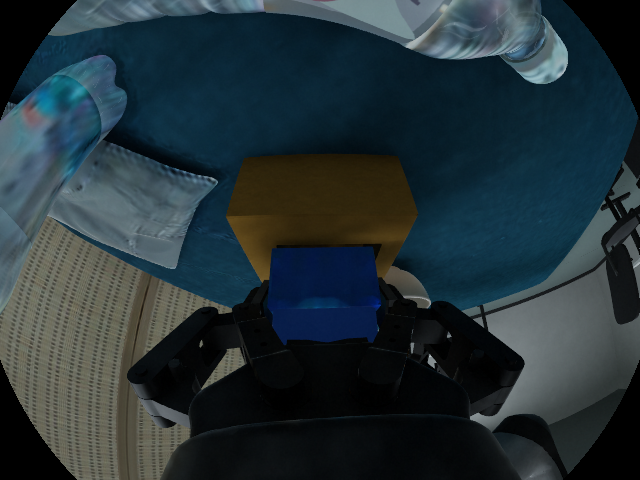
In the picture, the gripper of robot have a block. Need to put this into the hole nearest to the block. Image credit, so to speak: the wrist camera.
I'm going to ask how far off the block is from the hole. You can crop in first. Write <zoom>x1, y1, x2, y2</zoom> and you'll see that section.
<zoom>230, 160, 460, 390</zoom>
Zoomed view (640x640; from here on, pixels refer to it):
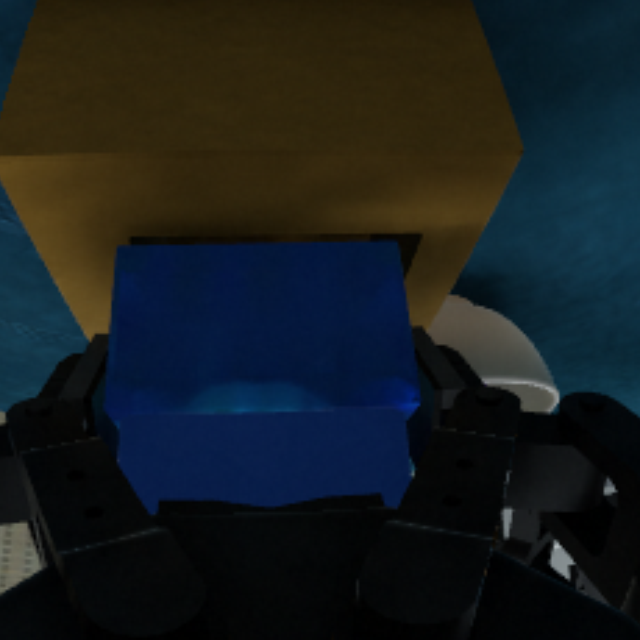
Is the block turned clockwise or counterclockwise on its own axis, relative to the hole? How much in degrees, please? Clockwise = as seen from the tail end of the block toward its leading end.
Clockwise, 1 degree
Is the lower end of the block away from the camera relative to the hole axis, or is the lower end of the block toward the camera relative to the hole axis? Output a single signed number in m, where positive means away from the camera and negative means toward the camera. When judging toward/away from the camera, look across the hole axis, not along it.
-0.004
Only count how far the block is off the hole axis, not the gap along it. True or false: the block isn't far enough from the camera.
True
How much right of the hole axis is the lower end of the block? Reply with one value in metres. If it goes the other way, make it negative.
-0.004
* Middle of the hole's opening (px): (274, 301)
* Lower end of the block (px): (257, 306)
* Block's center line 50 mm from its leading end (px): (262, 500)
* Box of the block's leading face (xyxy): [115, 240, 400, 351]
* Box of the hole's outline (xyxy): [127, 232, 424, 348]
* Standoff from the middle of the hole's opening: 0.003 m
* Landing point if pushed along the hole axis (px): (256, 295)
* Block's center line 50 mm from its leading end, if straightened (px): (260, 500)
